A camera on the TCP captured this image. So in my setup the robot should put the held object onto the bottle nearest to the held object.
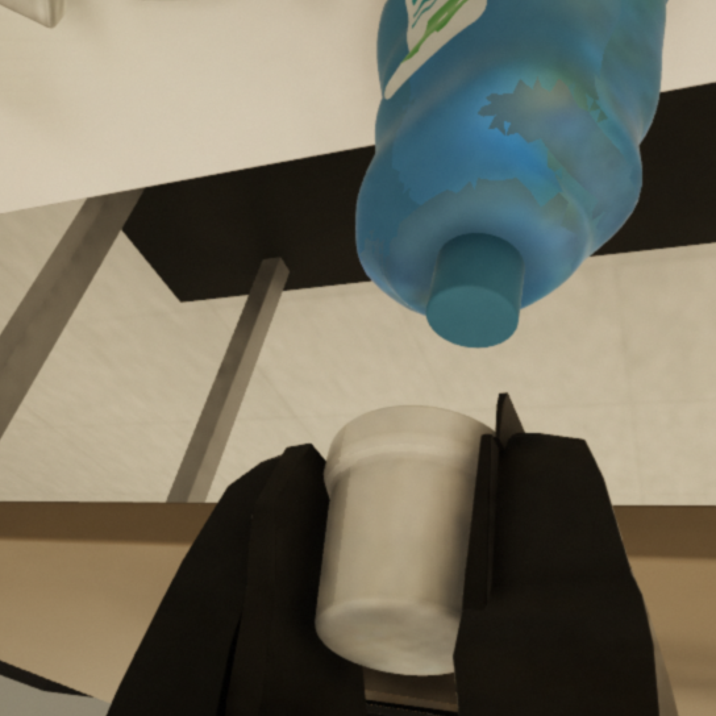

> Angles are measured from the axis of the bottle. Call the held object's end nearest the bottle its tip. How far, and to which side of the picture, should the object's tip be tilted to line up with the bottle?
2° to the right

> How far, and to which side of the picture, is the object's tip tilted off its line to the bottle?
2° to the left

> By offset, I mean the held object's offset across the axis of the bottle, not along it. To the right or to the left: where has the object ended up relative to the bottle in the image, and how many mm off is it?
To the left, 3 mm

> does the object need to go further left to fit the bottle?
no

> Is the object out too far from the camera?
No

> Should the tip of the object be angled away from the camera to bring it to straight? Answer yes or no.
no

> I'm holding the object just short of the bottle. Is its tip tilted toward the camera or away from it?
Away from the camera.

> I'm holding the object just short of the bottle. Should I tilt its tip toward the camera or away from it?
Toward the camera.
